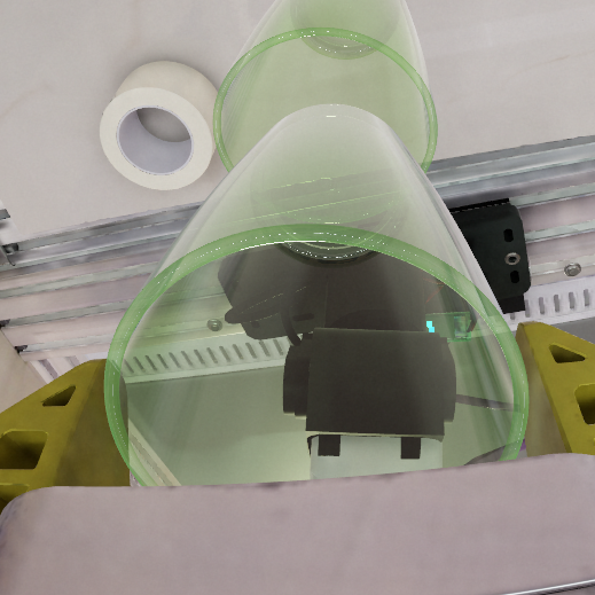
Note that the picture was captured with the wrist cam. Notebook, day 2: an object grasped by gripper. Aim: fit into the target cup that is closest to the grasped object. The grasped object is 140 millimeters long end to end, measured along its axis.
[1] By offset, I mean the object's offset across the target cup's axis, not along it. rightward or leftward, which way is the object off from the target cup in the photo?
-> rightward
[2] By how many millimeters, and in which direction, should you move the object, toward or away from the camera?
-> 14.3 mm toward the camera
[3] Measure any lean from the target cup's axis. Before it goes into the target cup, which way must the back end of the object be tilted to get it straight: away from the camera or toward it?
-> The back end must be tilted 15.3° away from the camera.
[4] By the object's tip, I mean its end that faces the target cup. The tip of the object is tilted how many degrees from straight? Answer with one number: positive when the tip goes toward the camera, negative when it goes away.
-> -15.3°
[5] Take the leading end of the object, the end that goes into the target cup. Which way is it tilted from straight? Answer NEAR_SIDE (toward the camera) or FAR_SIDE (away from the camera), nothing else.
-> FAR_SIDE
